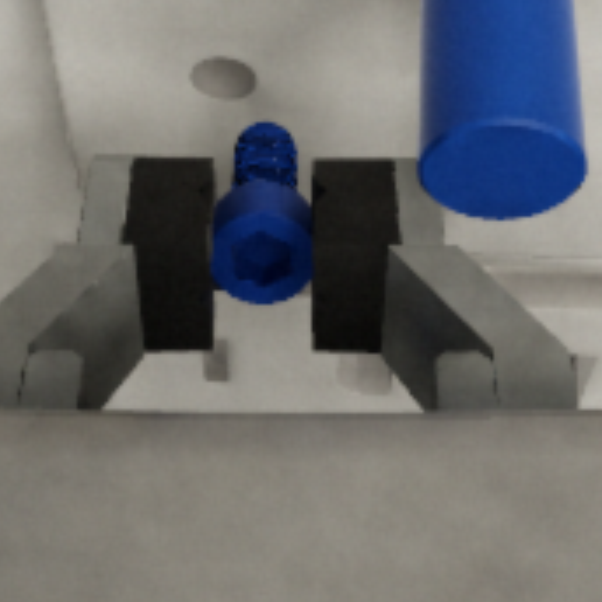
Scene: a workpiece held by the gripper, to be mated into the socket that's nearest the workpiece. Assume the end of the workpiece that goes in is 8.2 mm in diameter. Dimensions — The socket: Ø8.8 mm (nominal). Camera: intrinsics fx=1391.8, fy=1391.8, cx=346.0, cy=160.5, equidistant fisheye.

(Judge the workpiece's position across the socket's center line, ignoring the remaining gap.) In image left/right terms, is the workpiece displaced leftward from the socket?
No
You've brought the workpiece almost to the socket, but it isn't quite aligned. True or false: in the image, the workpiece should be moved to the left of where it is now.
True
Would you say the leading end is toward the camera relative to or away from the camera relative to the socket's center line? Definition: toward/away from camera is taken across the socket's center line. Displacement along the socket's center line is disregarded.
Away
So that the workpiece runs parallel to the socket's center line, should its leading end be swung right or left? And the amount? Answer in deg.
Right, 1°
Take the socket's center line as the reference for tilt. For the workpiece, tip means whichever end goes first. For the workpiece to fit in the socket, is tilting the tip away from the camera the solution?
No
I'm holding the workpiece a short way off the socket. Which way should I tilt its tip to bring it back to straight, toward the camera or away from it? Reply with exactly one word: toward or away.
toward
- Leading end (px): [265, 149]
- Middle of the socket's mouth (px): [223, 80]
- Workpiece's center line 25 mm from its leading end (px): [262, 247]
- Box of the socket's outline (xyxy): [190, 58, 256, 101]
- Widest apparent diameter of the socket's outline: 66 px
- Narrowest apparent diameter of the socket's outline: 42 px
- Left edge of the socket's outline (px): [190, 76]
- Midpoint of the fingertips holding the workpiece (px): [263, 190]
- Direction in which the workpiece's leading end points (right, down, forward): [-0.04, -0.47, 0.88]
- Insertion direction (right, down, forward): [0.04, -0.80, 0.60]
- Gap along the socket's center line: 7.9 mm
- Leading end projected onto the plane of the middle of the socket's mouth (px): [270, 103]
